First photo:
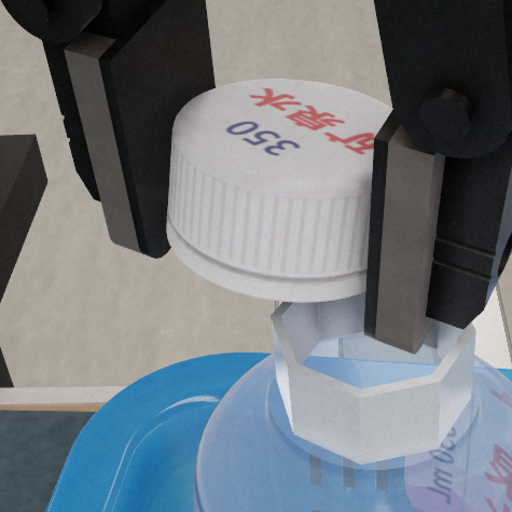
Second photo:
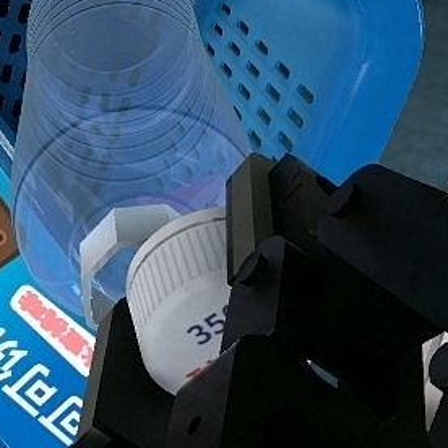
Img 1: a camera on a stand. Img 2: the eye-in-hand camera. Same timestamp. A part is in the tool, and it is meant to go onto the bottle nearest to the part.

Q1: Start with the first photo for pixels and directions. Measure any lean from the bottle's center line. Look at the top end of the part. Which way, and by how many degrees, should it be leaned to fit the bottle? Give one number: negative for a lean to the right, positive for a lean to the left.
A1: +9°
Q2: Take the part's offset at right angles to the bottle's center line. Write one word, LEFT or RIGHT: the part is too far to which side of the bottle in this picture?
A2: LEFT
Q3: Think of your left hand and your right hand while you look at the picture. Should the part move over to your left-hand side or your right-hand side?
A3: It should move over to the right-hand side.
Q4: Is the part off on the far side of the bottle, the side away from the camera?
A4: Yes
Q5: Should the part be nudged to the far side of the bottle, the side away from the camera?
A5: No
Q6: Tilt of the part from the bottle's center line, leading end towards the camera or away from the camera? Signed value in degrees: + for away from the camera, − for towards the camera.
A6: -7
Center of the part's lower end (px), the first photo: (284, 235)
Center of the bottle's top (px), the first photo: (370, 322)
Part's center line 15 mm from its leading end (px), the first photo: (295, 138)
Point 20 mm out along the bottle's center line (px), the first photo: (367, 205)
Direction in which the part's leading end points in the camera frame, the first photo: [-0.05, 0.83, 0.55]
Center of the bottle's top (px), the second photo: (149, 295)
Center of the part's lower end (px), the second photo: (213, 275)
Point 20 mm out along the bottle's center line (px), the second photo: (158, 358)
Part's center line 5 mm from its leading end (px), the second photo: (220, 294)
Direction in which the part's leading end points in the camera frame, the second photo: [-0.13, -0.55, 0.82]
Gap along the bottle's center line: 8.3 mm
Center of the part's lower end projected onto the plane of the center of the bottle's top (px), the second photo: (207, 252)
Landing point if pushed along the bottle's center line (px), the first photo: (288, 280)
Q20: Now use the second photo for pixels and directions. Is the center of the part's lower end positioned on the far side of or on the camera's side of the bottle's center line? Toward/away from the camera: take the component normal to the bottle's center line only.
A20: Camera's side
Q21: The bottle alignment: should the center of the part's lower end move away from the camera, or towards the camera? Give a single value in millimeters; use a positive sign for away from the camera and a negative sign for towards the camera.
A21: +7.2
